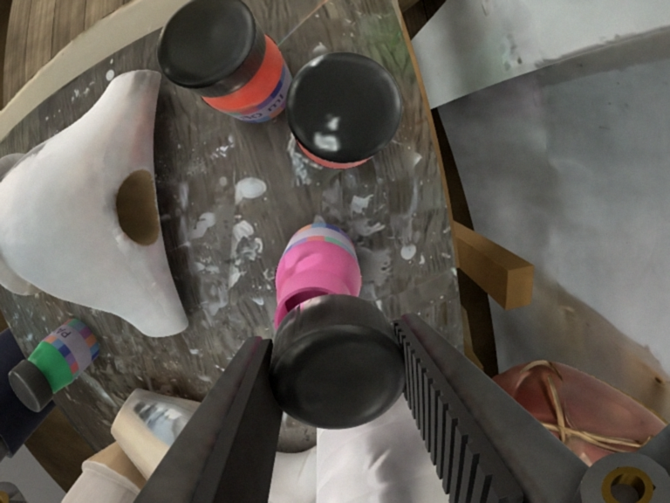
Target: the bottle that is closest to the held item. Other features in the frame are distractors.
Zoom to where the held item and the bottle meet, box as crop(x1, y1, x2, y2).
crop(200, 240, 420, 460)
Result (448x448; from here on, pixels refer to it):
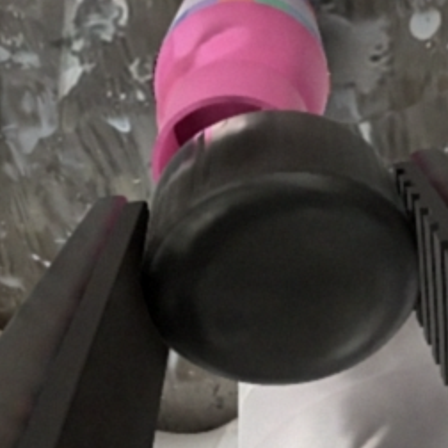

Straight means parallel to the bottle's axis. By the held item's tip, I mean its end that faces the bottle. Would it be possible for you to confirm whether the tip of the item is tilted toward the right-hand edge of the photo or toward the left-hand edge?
It is tilted toward the left-hand edge.

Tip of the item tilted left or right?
Left

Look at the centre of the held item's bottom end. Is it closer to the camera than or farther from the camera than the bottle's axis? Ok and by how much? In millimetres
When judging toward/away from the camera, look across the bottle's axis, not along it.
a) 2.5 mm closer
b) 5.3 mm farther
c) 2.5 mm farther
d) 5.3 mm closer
a

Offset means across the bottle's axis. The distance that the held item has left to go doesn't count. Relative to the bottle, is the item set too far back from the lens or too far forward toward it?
Too far forward toward the lens, 2.5 mm.

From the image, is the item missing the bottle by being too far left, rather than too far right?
No
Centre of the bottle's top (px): (232, 170)
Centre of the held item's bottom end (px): (274, 219)
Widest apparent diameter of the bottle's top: 163 px
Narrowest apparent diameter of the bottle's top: 139 px
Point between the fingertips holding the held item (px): (279, 247)
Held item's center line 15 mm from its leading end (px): (283, 286)
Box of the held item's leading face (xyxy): [151, 108, 396, 310]
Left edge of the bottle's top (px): (150, 165)
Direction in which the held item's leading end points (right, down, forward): [-0.07, -0.28, 0.96]

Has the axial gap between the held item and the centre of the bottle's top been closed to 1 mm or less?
No
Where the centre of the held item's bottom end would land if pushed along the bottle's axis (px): (273, 159)
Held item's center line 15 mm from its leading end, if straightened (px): (276, 286)
